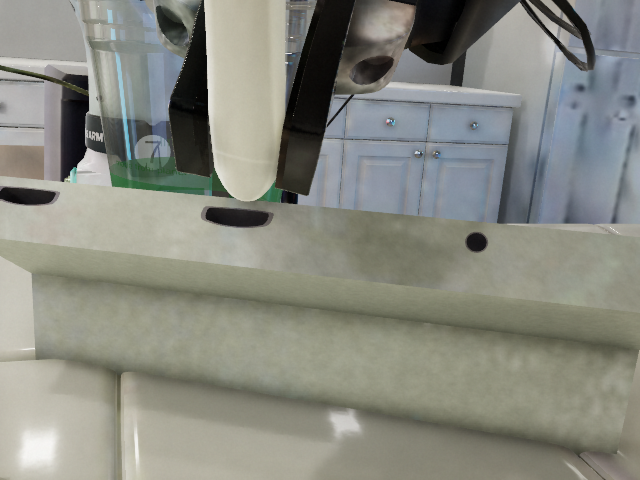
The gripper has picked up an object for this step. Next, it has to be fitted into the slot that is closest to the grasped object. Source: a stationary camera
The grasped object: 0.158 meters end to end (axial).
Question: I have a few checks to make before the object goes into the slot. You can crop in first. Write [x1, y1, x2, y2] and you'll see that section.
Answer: [130, 30, 430, 330]
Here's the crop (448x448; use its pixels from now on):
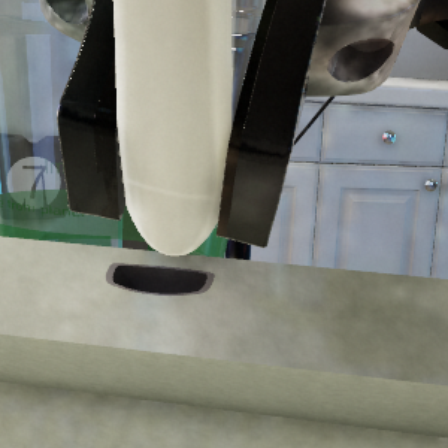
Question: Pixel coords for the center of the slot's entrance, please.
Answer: (158, 280)
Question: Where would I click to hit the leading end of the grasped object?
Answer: (172, 251)
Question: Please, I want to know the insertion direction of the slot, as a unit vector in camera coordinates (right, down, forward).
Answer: [0.14, 0.35, 0.93]
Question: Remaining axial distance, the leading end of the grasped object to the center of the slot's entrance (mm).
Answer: 8.1 mm
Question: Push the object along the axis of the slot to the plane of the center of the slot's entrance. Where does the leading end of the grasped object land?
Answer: (185, 272)
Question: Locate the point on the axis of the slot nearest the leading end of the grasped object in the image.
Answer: (144, 259)
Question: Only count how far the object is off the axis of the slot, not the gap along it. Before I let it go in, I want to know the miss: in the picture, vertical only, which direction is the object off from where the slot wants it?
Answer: Up
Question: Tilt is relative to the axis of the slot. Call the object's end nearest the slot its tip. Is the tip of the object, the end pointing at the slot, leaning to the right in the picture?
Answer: No
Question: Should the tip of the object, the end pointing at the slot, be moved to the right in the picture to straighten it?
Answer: Yes
